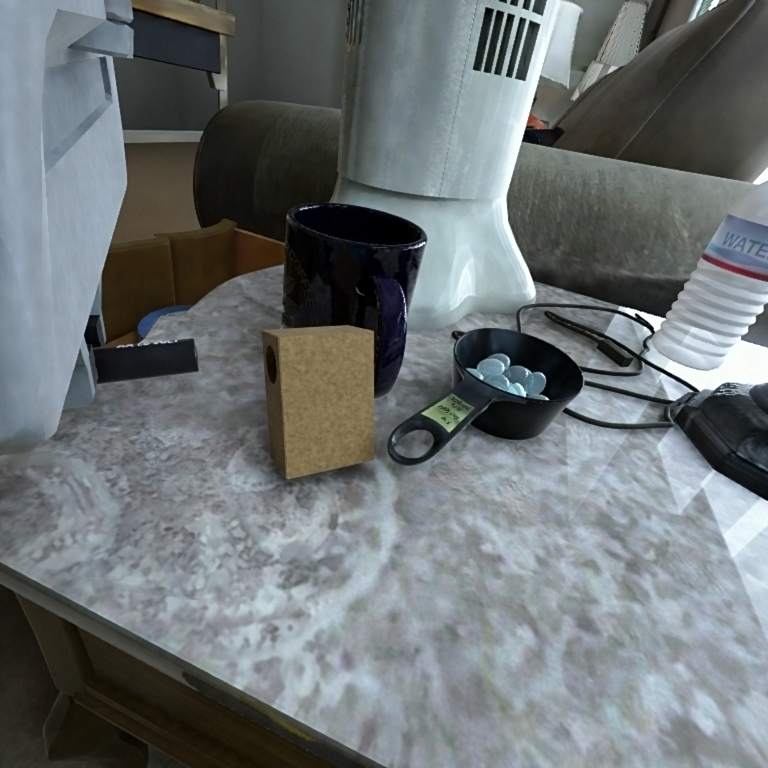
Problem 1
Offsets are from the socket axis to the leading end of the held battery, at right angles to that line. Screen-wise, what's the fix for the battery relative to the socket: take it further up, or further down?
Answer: Take it further down on the screen.
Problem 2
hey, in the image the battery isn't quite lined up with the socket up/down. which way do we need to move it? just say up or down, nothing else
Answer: down
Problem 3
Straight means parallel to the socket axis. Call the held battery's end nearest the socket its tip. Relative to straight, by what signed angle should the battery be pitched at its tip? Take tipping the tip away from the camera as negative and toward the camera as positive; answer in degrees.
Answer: -7°
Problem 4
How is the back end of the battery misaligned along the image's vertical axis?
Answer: Tilted down
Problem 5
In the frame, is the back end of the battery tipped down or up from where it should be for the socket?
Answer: down
